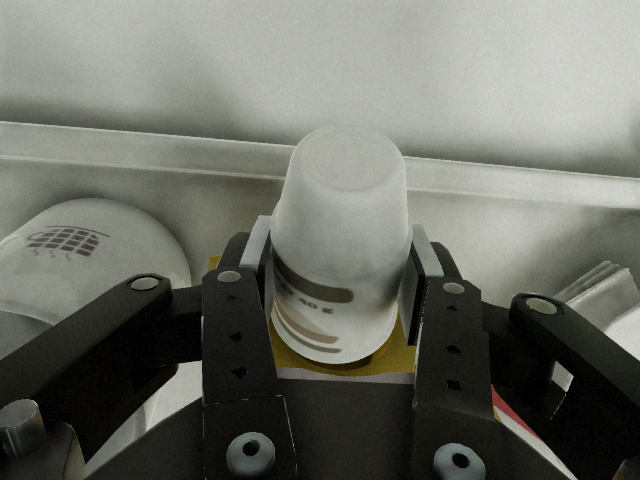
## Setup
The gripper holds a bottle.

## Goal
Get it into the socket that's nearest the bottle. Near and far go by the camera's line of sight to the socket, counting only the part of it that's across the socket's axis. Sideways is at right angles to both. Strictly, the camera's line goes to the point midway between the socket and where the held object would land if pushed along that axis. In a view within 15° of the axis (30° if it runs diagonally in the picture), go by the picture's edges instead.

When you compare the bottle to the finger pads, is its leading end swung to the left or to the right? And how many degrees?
0°

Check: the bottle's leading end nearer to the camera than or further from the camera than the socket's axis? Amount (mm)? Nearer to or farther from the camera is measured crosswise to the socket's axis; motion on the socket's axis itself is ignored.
3.4 mm nearer

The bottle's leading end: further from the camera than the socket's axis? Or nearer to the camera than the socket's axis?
Nearer

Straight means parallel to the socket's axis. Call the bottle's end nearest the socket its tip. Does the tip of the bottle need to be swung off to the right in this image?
No.

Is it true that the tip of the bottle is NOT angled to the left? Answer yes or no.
yes
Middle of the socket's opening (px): [335, 309]
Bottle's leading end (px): [333, 305]
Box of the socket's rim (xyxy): [273, 256, 395, 370]
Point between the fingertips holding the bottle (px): [337, 240]
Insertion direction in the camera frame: [-0.23, 0.56, 0.80]
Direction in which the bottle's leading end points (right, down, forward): [-0.03, 0.60, 0.80]
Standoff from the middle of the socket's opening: 7.5 mm
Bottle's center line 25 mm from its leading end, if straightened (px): [353, 267]
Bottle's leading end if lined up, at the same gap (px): [340, 299]
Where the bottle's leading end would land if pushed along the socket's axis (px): [328, 314]
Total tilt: 12°
